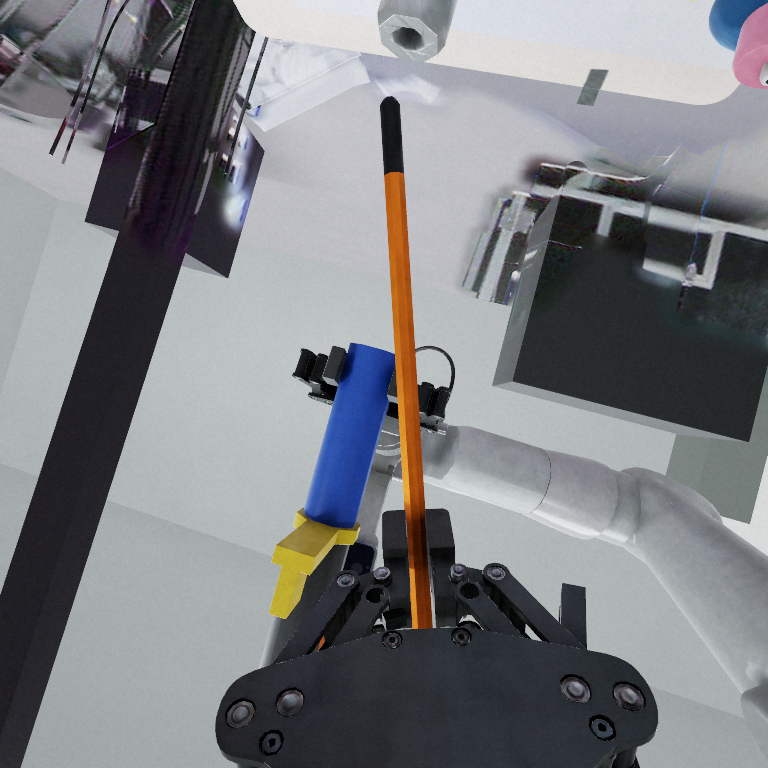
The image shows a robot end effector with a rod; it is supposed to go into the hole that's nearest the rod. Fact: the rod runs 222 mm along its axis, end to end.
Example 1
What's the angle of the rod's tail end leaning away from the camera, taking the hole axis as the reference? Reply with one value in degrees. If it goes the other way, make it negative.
-4
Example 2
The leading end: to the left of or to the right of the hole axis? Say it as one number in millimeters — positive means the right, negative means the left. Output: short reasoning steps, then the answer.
Leading end at x=389, y=99, hole at x=408, y=40
Gap along the axis ≈ 22.0 mm
Pushed straight in, it lands at x=406, y=39
Its miss has a component of 2.5 px to the left
Scale that way ≈ 2.89 px/mm
Offset = 2.5 / 2.89 = 0.9 mm
Final answer: -0.9
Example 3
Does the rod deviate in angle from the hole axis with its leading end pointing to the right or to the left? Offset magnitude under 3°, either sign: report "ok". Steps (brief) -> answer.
Leading end at x=389, y=99
50 mm back along its center line: x=398, y=239
If it were straight, that would be at x=350, y=235
The difference has a component of 46.1 px to the right
At about 2.9 px/mm, that's 46.1 / 2.9 = 15.9 mm
Its tail end leans asin(15.9 / 50) = 19° that way, so its leading end points to the left
Final answer: Left
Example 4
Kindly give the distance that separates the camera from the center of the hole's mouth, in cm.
21.3 cm
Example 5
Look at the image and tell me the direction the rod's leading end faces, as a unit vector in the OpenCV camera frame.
[-0.06, -1.00, 0.04]
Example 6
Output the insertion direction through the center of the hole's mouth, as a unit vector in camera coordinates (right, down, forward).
[0.27, -0.96, 0.03]
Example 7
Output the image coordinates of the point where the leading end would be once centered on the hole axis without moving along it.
x=391, y=99
